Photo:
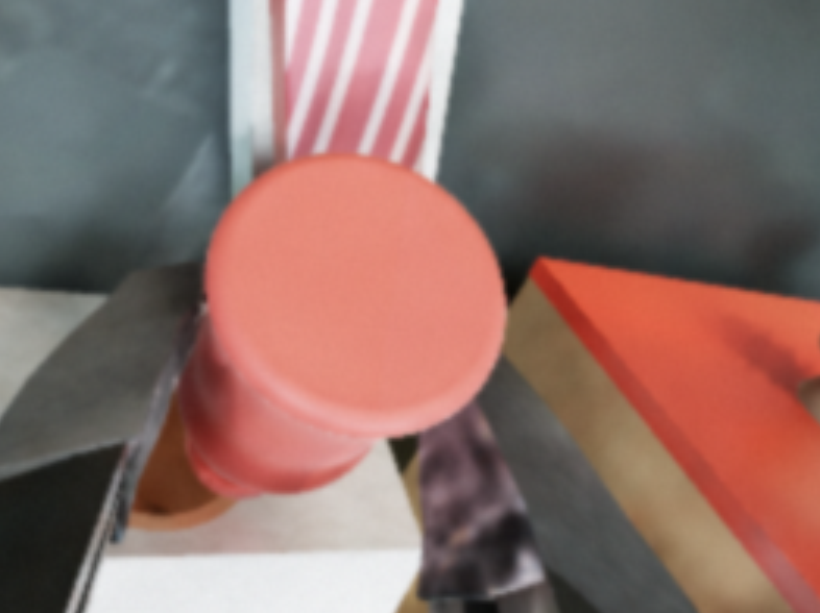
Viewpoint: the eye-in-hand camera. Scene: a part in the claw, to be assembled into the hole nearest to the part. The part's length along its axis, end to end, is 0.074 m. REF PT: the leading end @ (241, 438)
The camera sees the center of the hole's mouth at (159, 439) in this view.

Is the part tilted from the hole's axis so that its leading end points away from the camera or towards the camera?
Away

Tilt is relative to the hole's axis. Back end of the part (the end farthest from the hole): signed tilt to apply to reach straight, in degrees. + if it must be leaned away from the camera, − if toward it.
28°

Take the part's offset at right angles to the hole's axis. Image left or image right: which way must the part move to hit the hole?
Image left

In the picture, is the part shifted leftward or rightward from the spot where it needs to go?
It's shifted rightward.

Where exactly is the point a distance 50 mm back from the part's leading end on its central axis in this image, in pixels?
(310, 347)

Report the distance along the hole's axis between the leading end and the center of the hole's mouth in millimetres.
6 mm

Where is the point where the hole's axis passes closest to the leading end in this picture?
(165, 417)

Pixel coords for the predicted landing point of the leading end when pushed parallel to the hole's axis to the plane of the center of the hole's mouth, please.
(233, 460)
